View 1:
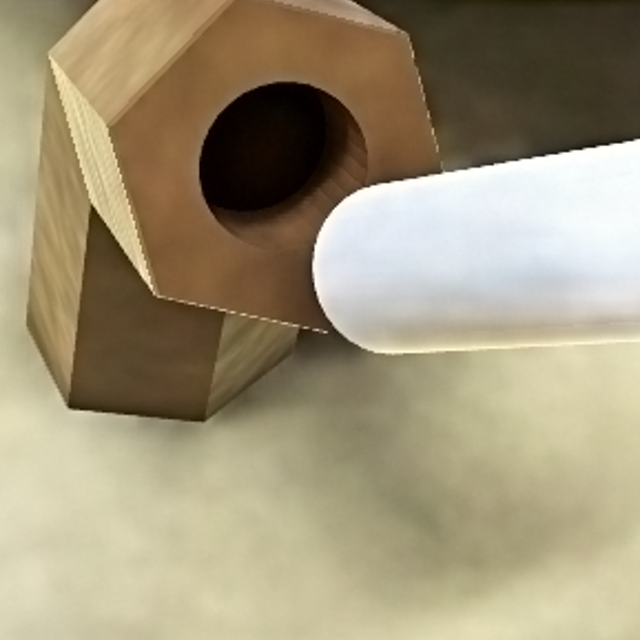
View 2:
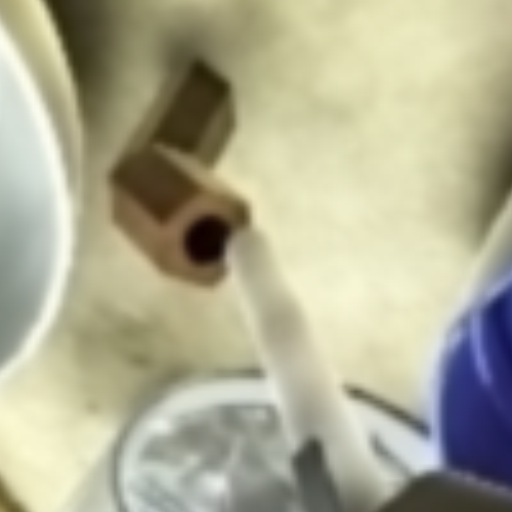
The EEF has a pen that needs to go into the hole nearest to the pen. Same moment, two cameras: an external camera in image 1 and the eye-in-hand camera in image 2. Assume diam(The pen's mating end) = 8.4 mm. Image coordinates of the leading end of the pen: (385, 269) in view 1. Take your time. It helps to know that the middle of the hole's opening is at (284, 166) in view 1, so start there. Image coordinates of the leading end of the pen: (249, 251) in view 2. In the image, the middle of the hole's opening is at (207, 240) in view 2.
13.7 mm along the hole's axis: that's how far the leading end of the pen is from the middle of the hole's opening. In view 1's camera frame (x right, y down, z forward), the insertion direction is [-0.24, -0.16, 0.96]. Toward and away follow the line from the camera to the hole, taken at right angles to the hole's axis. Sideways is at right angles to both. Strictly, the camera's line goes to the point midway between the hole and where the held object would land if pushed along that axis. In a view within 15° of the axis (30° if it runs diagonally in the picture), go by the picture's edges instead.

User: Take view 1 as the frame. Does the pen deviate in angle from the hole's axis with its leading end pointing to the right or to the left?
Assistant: Left
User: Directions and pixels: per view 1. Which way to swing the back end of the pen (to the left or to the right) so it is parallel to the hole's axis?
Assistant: Left
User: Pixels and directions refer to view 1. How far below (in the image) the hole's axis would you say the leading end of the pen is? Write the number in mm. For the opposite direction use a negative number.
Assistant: 2.7
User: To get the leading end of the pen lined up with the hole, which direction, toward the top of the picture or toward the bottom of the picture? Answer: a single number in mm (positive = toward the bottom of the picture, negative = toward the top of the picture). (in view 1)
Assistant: -2.7
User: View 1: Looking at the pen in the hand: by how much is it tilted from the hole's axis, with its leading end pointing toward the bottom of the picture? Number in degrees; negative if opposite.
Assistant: 14.4
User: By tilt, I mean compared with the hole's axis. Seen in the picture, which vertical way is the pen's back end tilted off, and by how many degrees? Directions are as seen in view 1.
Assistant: Up, 14.4°
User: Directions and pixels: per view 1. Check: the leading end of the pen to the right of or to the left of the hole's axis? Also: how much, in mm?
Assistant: Right, 2.3 mm
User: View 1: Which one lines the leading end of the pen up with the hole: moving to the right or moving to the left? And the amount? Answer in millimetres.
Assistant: Left, 2.3 mm
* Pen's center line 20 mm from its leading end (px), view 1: (588, 246)
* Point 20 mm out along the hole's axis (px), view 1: (368, 244)
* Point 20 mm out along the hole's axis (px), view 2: (255, 284)
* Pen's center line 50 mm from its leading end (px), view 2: (290, 351)
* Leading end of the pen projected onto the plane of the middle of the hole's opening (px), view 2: (217, 222)
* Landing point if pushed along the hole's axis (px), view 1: (327, 214)
